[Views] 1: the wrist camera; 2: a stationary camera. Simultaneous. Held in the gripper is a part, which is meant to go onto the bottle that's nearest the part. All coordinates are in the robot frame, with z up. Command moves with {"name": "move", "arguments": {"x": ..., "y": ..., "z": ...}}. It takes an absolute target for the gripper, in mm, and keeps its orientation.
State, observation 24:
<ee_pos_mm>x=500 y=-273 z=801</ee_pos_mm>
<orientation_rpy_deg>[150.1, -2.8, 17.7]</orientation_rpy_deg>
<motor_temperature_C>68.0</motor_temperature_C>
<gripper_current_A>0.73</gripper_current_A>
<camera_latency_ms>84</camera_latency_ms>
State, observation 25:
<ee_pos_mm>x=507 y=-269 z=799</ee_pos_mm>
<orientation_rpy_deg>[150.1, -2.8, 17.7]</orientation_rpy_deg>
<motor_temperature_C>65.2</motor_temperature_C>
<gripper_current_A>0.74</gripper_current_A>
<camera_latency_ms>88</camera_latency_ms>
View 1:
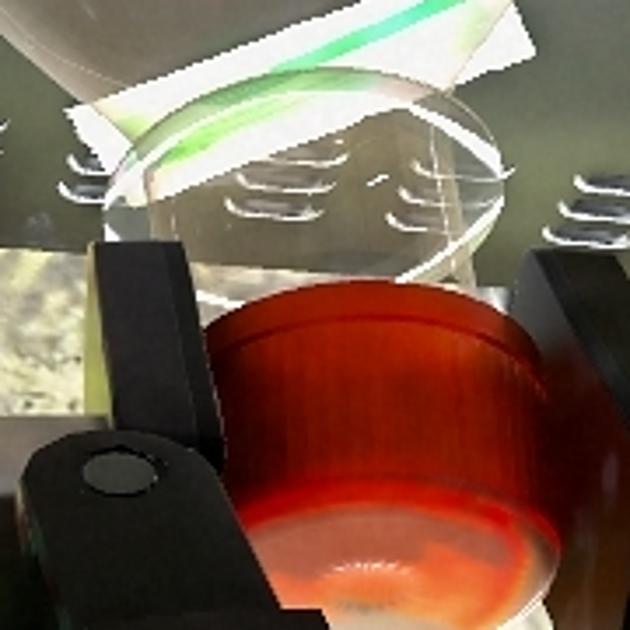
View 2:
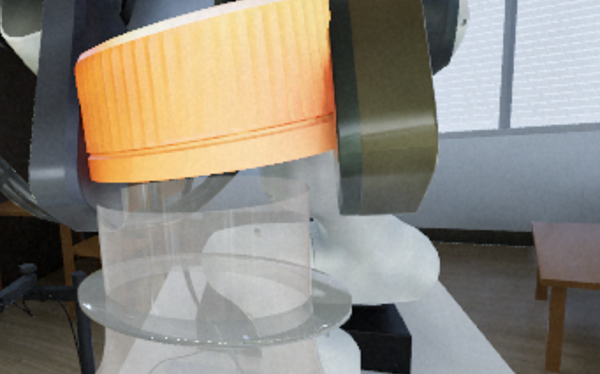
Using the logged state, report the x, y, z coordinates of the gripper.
x=507 y=-269 z=799
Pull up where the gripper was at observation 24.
x=500 y=-273 z=801
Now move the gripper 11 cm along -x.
{"name": "move", "arguments": {"x": 397, "y": -269, "z": 799}}
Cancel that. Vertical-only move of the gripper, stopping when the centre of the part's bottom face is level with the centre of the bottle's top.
{"name": "move", "arguments": {"x": 507, "y": -269, "z": 781}}
